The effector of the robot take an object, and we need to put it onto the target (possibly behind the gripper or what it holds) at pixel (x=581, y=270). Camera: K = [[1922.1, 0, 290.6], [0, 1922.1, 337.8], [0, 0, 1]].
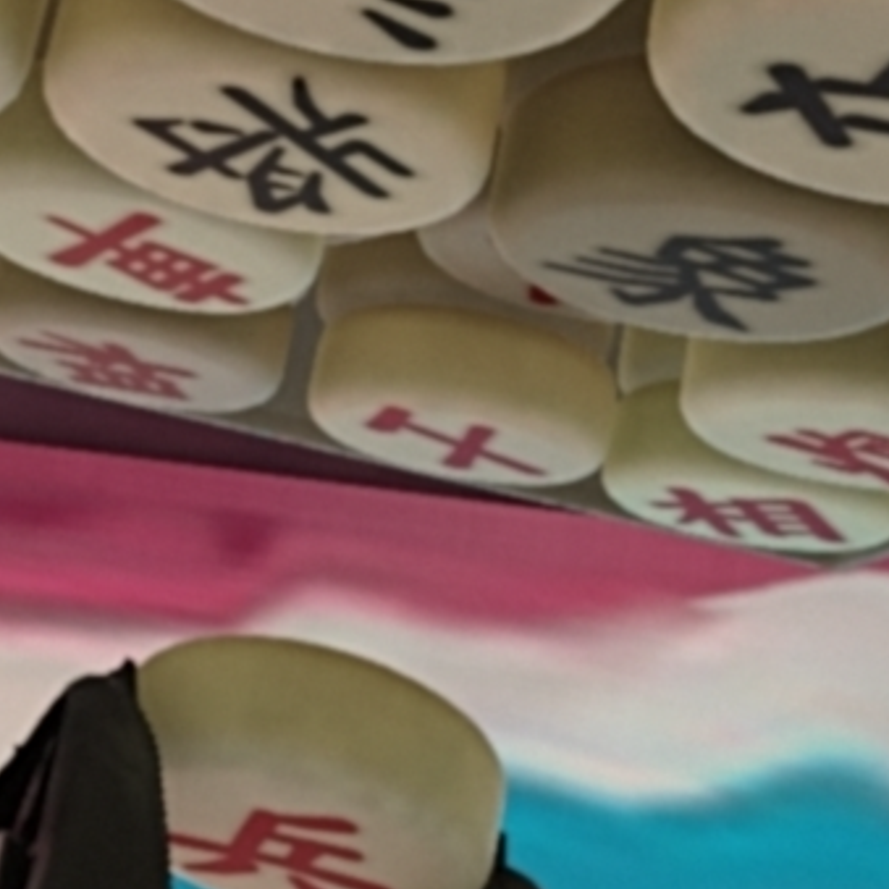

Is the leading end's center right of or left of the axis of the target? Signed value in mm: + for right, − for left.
-13
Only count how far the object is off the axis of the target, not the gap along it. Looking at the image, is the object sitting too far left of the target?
Yes
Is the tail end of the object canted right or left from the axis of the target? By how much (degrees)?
Left, 3 degrees
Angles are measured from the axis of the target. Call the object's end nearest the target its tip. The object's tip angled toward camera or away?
away
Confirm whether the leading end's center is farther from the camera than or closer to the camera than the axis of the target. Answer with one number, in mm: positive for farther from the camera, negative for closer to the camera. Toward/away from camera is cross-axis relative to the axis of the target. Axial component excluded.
-7
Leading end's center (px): (317, 725)
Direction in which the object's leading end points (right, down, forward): [0.25, -0.77, 0.59]
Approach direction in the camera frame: [0.20, -0.94, 0.28]
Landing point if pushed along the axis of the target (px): (418, 207)
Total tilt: 21 degrees
